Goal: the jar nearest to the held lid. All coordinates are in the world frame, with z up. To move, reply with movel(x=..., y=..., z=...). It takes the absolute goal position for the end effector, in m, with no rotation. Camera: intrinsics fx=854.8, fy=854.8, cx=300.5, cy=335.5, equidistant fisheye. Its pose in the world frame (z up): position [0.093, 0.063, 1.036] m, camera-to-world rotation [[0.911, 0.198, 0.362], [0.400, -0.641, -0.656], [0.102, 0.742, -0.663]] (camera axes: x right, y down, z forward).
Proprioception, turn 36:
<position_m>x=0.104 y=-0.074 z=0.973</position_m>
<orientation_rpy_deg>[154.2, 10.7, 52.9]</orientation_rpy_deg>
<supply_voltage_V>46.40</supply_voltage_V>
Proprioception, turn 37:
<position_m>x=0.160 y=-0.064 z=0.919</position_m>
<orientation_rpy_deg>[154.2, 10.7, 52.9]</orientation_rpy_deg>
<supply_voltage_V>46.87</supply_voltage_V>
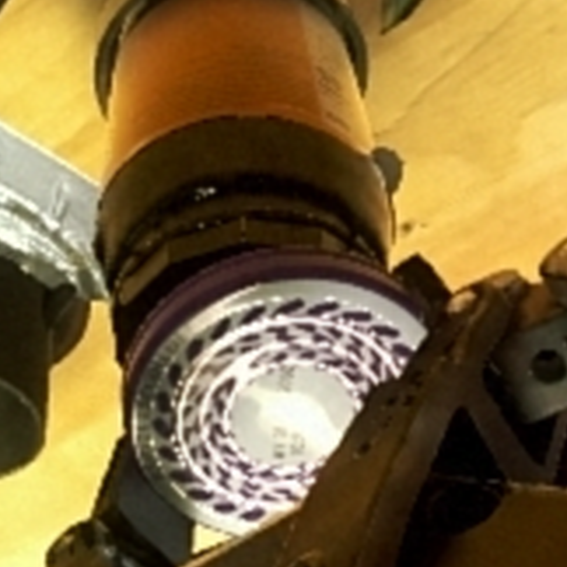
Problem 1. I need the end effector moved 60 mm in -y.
movel(x=0.160, y=-0.124, z=0.919)

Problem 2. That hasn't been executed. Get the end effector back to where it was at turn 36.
movel(x=0.104, y=-0.074, z=0.973)
